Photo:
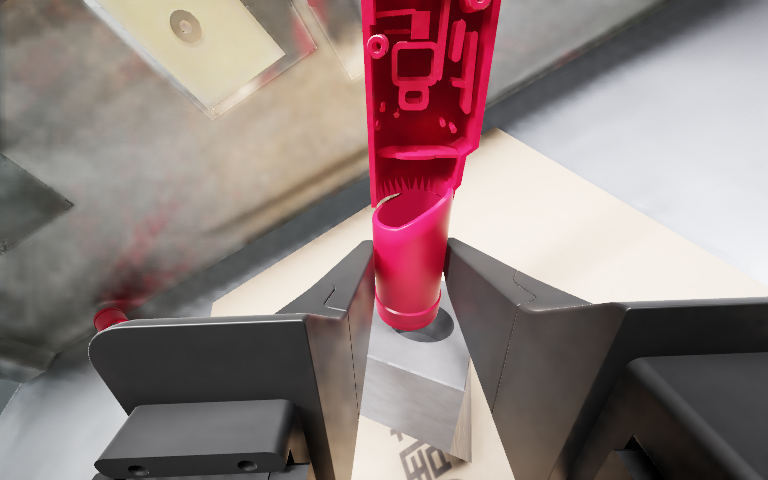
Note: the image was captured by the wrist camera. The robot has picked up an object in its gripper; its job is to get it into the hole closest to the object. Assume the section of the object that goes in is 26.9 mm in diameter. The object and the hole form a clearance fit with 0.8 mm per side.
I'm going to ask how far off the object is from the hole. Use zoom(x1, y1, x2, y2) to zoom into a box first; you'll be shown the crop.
zoom(210, 50, 550, 390)
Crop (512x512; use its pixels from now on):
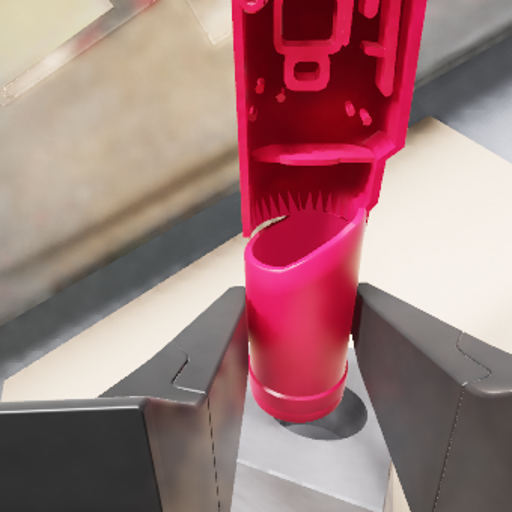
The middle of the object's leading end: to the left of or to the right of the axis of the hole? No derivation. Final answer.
left
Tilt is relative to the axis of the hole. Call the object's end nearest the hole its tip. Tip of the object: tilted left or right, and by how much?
Right by 3°
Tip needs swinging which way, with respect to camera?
Toward the camera.
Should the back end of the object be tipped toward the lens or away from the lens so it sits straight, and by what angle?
Away from the lens, 14°
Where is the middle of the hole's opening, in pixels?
[317, 405]
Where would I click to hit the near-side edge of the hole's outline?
[313, 439]
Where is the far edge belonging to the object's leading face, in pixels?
[301, 353]
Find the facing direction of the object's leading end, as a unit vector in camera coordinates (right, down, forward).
[0.02, 0.81, 0.59]
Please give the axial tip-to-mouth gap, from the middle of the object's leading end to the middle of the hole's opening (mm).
6 mm
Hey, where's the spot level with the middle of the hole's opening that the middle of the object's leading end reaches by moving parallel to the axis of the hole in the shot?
[294, 403]
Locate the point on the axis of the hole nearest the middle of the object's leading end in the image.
[319, 387]
